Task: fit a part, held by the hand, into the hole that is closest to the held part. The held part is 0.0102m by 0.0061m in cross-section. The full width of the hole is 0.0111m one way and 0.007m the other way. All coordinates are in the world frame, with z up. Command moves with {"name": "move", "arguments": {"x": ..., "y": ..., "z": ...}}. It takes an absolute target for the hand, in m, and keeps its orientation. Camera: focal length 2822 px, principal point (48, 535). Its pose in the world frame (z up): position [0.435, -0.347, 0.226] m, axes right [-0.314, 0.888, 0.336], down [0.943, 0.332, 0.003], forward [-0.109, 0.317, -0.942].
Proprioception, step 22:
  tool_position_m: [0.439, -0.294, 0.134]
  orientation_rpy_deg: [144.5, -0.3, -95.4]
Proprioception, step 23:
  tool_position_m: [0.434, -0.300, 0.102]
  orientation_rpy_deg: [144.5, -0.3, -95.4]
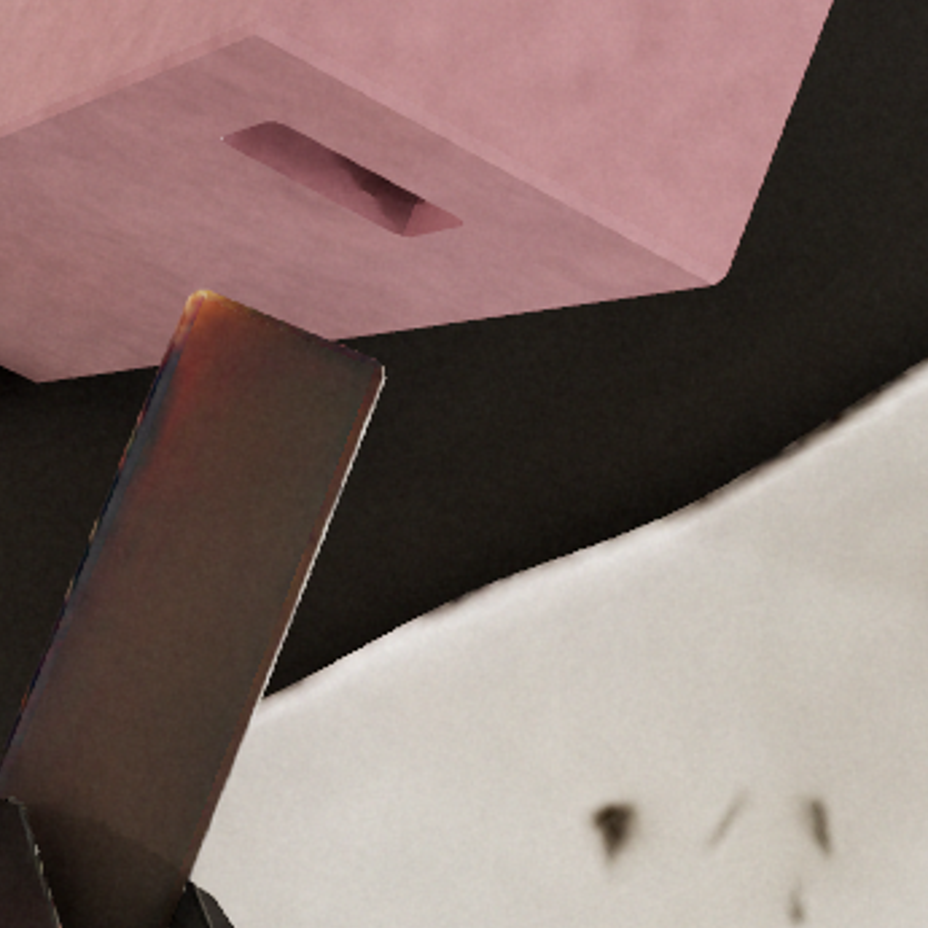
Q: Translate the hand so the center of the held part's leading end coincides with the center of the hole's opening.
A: {"name": "move", "arguments": {"x": 0.426, "y": -0.301, "z": 0.105}}
